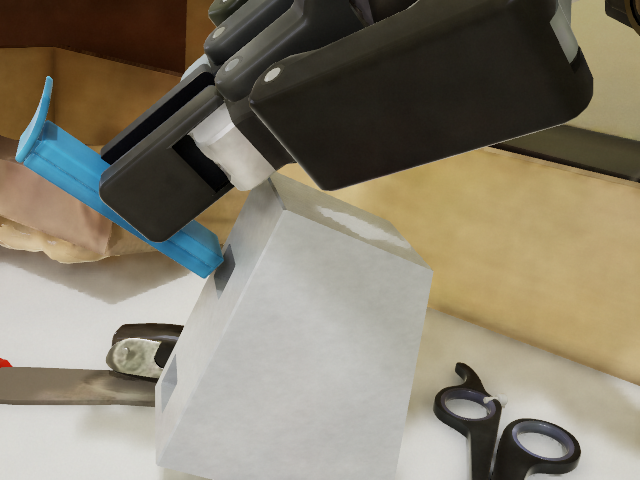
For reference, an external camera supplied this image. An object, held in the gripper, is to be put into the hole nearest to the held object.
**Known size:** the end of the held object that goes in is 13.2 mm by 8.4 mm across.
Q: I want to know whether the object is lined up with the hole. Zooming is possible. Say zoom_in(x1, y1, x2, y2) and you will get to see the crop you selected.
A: zoom_in(20, 90, 280, 350)
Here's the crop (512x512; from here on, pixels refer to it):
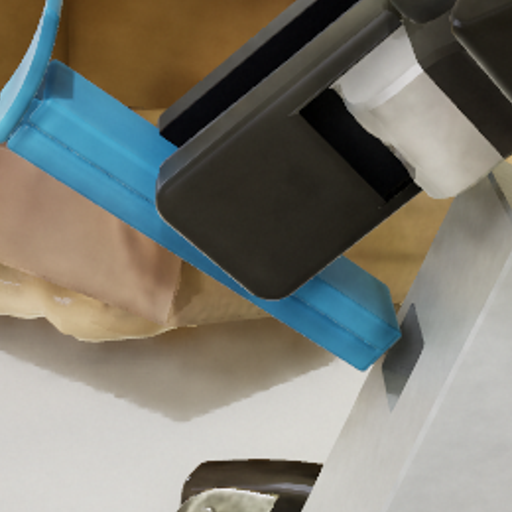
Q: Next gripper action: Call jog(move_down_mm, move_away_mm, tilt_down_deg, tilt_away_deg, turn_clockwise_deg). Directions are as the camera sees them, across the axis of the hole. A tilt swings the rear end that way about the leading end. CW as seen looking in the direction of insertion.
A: jog(2.2, -6.7, 12, 14, -6)
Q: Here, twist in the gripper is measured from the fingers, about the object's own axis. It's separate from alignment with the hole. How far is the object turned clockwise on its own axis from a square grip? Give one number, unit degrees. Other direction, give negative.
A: -0.9
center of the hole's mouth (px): (402, 356)
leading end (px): (377, 330)
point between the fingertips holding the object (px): (208, 217)
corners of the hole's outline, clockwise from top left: (413, 300), (425, 345), (390, 415), (381, 365)
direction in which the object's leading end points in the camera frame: [0.66, 0.52, 0.54]
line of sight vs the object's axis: 63.6 deg
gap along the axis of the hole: 2.9 mm
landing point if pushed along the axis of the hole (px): (396, 337)
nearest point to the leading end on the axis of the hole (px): (382, 348)
